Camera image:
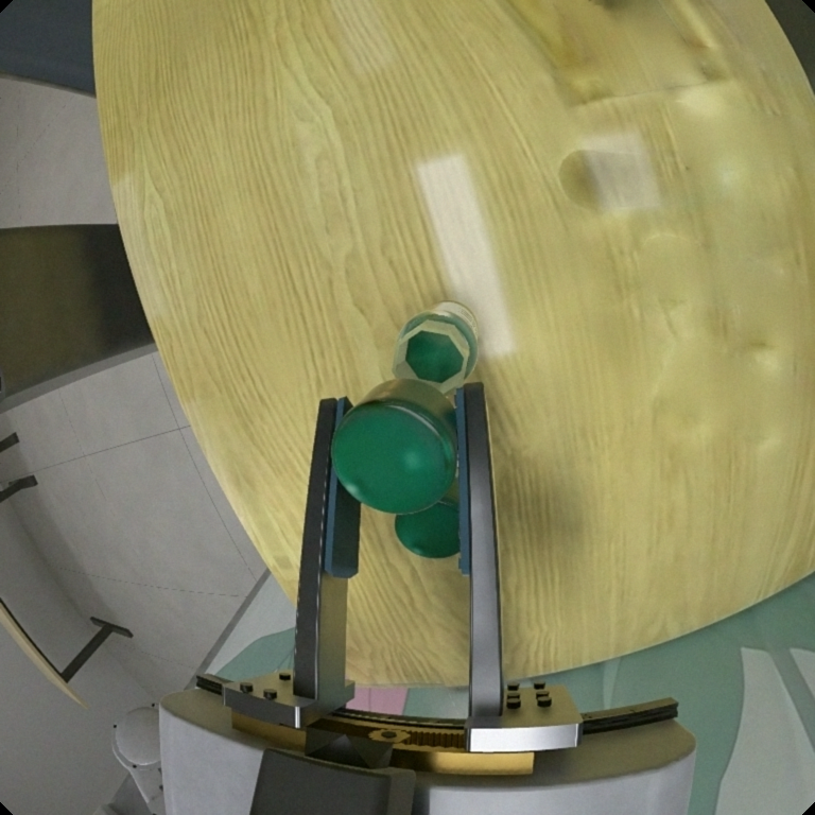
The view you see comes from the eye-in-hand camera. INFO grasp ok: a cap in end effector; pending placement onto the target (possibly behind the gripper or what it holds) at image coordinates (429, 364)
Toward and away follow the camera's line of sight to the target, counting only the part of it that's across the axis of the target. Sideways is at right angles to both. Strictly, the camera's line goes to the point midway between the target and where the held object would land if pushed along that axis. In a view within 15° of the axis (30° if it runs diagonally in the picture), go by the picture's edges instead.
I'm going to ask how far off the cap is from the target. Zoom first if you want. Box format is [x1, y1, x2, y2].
[300, 270, 510, 480]
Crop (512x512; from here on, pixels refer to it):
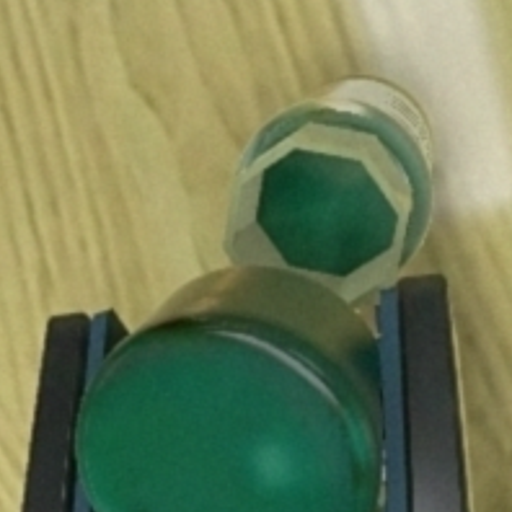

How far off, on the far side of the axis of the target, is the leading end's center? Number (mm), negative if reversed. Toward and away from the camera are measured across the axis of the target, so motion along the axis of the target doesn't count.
16.0

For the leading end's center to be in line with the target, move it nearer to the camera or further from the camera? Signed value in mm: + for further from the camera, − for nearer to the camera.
-16.0

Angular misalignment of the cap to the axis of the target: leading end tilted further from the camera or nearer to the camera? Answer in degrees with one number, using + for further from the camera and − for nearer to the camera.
0
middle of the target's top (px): [314, 230]
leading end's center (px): [259, 390]
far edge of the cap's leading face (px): [208, 490]
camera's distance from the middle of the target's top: 14.4 cm
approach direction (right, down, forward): [0.18, -0.33, 0.93]
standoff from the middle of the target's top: 25.2 mm
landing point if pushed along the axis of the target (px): [288, 328]
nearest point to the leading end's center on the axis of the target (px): [289, 276]
